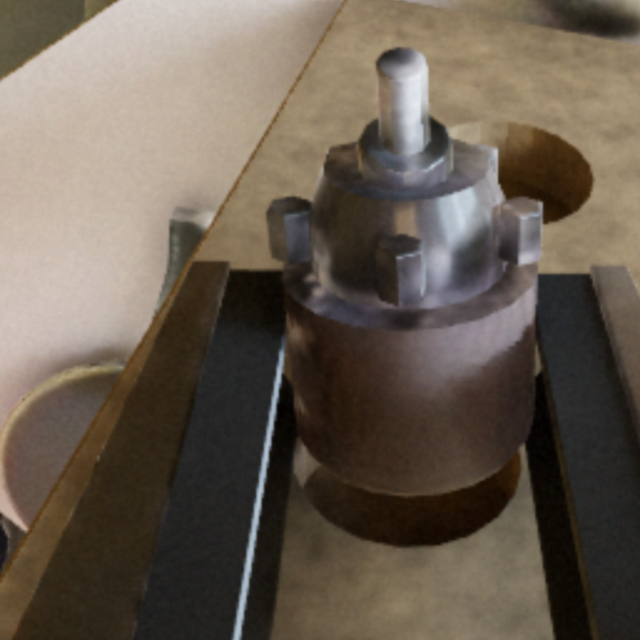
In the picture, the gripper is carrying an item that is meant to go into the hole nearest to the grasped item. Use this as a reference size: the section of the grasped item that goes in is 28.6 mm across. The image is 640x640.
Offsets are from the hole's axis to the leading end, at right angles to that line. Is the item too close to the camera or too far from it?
Too close

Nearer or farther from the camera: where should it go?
farther

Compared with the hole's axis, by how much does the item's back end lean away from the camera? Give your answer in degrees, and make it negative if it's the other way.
12

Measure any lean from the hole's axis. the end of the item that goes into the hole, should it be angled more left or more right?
left

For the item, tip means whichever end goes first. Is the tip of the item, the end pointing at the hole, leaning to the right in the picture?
Yes

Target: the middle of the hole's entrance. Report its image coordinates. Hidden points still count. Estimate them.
(408, 456)

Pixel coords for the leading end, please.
(415, 431)

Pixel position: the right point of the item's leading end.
(528, 430)

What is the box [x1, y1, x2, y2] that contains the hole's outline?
[294, 376, 521, 546]

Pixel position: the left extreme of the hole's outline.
(293, 448)

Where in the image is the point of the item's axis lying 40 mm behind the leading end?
(404, 123)

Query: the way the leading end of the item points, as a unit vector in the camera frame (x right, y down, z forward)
[0.00, 0.83, 0.56]

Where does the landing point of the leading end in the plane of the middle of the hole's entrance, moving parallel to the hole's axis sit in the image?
(412, 474)

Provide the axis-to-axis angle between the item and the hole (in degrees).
13°
